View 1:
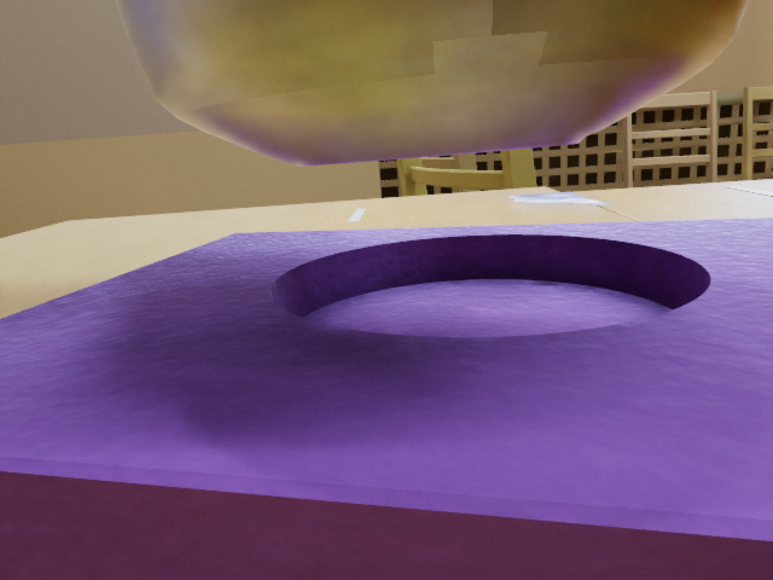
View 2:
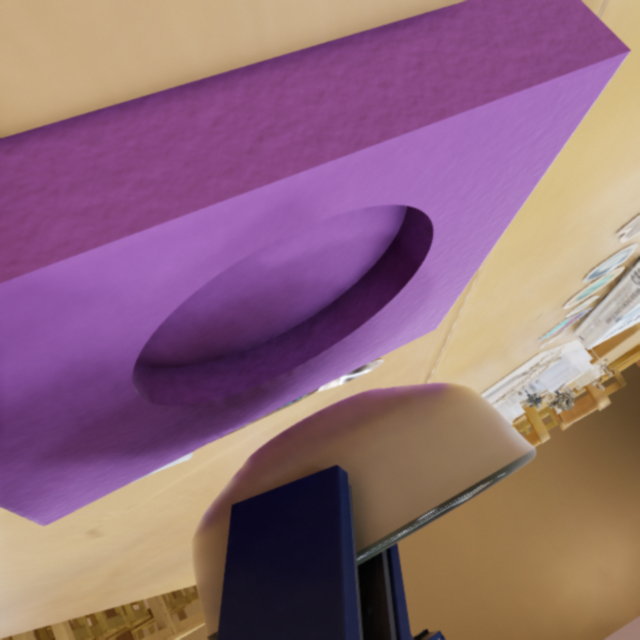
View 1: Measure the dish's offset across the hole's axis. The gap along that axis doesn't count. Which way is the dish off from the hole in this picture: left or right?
left
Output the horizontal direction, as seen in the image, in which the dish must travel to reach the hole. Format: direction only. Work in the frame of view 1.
right
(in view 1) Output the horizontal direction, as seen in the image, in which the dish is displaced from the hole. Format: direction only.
left
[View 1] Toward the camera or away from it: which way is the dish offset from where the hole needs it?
Toward
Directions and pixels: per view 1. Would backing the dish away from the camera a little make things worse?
No
